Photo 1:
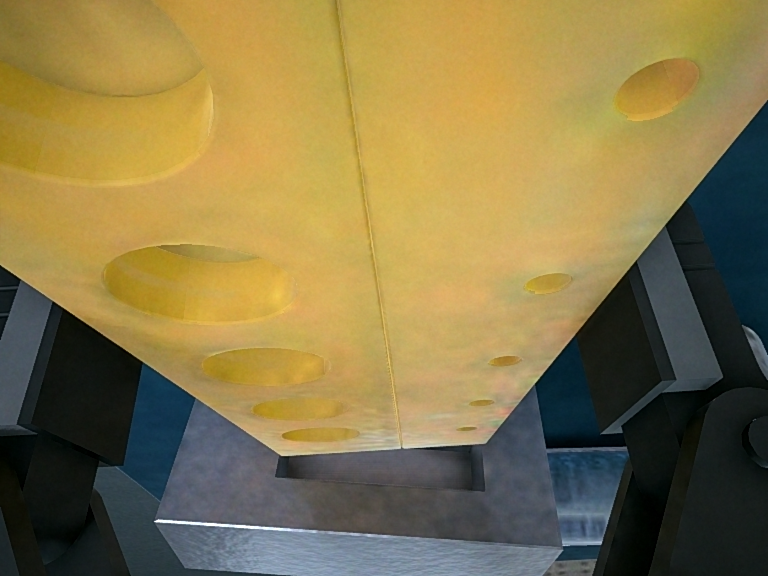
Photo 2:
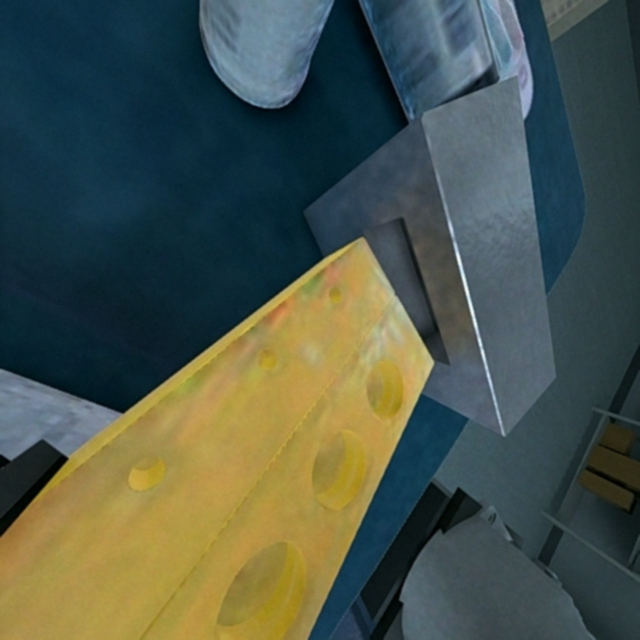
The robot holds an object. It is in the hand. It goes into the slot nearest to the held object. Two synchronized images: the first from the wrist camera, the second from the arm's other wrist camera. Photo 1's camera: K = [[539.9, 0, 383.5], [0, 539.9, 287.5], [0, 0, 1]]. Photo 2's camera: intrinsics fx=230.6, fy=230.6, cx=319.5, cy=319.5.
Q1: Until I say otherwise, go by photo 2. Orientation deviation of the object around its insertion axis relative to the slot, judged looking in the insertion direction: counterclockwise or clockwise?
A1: counterclockwise

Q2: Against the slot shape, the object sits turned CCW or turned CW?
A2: CCW

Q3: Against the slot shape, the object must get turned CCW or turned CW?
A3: CW

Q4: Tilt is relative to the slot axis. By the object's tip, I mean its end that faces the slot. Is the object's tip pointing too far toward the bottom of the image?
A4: No

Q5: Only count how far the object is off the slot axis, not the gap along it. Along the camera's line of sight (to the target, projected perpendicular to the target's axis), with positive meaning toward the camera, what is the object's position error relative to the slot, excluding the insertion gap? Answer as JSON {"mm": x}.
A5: {"mm": -7}

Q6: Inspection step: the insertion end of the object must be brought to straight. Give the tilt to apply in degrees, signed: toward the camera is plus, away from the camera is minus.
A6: 15°

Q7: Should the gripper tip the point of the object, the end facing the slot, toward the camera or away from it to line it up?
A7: Toward the camera

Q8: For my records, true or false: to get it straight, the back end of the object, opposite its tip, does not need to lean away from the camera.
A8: False
